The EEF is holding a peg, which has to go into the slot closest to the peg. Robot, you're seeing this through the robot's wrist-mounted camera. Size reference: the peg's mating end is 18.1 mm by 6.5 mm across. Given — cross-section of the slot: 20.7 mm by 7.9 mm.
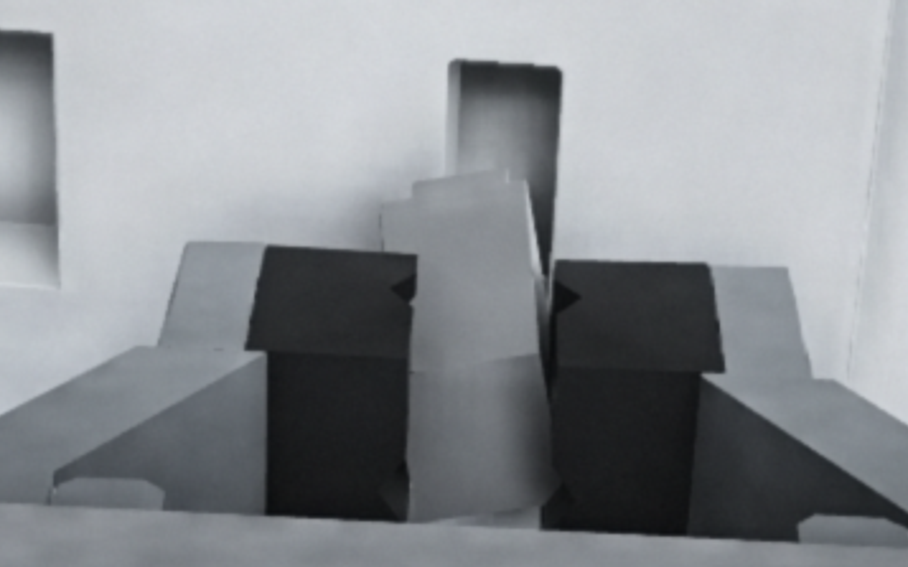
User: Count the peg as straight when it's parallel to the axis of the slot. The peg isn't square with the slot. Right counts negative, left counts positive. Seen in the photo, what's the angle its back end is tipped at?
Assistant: -3.2°

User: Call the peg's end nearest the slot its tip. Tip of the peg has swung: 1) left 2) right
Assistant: 1

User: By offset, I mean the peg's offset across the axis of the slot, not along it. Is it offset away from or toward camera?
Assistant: Away

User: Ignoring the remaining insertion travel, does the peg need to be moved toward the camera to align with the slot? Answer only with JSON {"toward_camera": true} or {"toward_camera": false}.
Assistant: {"toward_camera": true}

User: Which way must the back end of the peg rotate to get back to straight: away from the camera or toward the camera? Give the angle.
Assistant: Away from the camera, 8.5°

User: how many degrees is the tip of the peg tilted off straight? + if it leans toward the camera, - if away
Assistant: -8.5°

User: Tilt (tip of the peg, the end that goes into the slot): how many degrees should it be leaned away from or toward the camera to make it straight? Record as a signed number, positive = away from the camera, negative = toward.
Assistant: -8.5°

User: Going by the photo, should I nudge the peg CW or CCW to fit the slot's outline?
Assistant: Nudge it 12.6° CW.

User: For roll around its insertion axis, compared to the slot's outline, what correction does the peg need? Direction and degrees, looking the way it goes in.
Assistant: Clockwise 12.6°

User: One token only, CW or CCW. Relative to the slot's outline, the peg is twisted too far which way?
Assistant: CCW

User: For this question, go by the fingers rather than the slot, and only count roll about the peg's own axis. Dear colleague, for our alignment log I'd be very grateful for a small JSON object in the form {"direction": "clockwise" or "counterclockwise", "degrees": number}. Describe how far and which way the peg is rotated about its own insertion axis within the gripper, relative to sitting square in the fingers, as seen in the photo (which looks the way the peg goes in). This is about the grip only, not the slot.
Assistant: {"direction": "counterclockwise", "degrees": 12.2}
